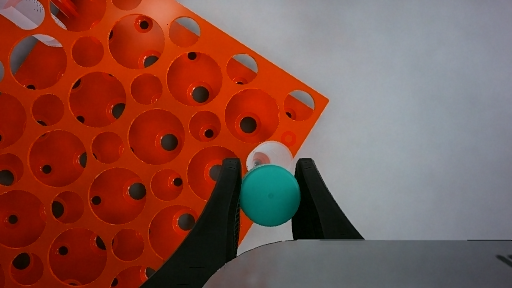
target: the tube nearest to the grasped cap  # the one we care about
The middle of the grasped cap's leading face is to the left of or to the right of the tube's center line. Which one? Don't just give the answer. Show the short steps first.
Leading end at x=268, y=194, tube at x=271, y=162
Gap along the axis ≈ 16.7 mm
Pushed straight on, it lands at x=264, y=191
Its miss has a component of 7.6 px left
Scale that way ≈ 2.57 px/mm
Offset = 7.6 / 2.57 = 3.0 mm
Final answer: Left
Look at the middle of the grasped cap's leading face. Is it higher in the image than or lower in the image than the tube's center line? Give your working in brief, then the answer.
Leading end at x=268, y=194, tube at x=271, y=162
Gap along the axis ≈ 16.7 mm
Pushed straight on, it lands at x=264, y=191
Its miss has a component of 29.3 px toward the bottom of the picture
Scale that way ≈ 2.58 px/mm
Offset = 29.3 / 2.58 = 11.4 mm
Final answer: Lower
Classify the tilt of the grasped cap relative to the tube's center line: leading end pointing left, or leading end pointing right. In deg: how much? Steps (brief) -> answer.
Leading end at x=268, y=194
10 mm back along its center line: x=270, y=195
If it were straight, that would be at x=270, y=196
The difference has a component of 0.6 px left
At about 3.05 px/mm, that's 0.6 / 3.05 = 0.2 mm
Its back end leans asin(0.2 / 10) = 1° that way, so its leading end points right
Final answer: Right, 1°
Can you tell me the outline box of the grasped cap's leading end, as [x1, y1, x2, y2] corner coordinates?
[237, 163, 298, 224]
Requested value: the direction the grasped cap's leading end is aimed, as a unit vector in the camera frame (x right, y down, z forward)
[-0.04, 0.06, 1.00]
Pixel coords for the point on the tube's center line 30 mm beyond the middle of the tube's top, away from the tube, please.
x=280, y=161
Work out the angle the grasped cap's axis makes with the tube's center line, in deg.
1°
